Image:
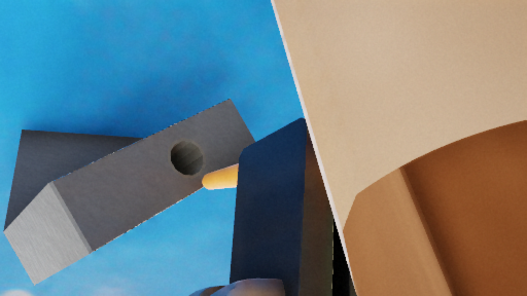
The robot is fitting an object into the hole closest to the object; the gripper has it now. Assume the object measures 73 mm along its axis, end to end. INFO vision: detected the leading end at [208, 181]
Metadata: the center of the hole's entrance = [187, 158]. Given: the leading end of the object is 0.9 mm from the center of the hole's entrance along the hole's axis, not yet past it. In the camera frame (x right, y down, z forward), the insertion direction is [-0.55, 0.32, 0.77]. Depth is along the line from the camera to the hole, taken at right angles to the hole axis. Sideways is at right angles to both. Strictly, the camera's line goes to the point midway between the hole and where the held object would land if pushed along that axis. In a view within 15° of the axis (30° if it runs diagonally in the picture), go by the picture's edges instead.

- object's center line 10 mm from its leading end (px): [229, 177]
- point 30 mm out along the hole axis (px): [251, 113]
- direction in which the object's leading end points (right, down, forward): [-0.56, 0.15, 0.81]
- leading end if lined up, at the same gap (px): [188, 156]
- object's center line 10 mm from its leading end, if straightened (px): [228, 170]
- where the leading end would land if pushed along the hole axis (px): [206, 182]

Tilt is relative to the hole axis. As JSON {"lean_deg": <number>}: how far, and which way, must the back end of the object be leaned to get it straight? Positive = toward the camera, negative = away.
{"lean_deg": -5}

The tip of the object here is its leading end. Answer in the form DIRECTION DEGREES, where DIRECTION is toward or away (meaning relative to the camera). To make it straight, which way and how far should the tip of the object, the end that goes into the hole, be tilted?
toward 5

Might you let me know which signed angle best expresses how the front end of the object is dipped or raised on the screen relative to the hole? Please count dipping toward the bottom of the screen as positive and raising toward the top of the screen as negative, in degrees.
-9°

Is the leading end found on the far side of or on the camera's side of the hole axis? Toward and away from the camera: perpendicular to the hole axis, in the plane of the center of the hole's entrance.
far side
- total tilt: 10°
